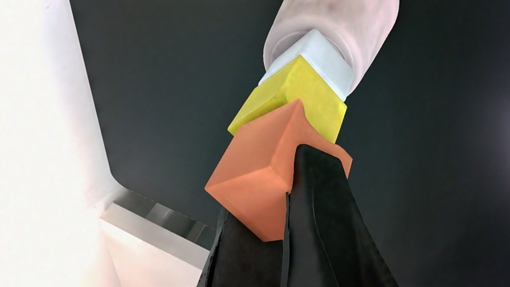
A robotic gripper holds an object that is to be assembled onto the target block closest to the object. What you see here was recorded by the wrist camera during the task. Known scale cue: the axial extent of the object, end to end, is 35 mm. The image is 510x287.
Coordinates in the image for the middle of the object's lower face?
[294, 141]
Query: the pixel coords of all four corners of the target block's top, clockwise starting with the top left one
[225, 130], [275, 95], [332, 155], [277, 179]
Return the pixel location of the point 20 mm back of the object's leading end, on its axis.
[279, 177]
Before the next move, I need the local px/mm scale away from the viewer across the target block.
1.6
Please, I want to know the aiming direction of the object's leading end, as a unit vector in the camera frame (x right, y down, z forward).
[0.36, -0.69, 0.63]
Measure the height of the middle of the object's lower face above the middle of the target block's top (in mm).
1.8
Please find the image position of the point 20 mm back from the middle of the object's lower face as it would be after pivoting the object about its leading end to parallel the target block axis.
[278, 176]
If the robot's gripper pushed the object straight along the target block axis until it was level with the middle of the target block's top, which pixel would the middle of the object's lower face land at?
[295, 138]
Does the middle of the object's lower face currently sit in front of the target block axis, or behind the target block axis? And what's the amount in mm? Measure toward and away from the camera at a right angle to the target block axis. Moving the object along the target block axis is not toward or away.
6.9 mm in front
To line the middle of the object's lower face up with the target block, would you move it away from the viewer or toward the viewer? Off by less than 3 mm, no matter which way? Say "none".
away
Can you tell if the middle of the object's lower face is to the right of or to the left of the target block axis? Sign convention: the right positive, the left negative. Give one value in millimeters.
6.7
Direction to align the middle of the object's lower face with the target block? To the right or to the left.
left
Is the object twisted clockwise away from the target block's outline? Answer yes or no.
Yes
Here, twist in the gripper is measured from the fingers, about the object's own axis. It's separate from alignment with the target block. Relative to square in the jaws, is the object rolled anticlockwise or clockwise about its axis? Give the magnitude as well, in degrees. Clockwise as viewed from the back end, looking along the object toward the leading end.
5 degrees clockwise
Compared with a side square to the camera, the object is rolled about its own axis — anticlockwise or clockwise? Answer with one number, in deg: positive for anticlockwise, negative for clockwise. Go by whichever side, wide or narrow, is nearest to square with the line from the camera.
-35
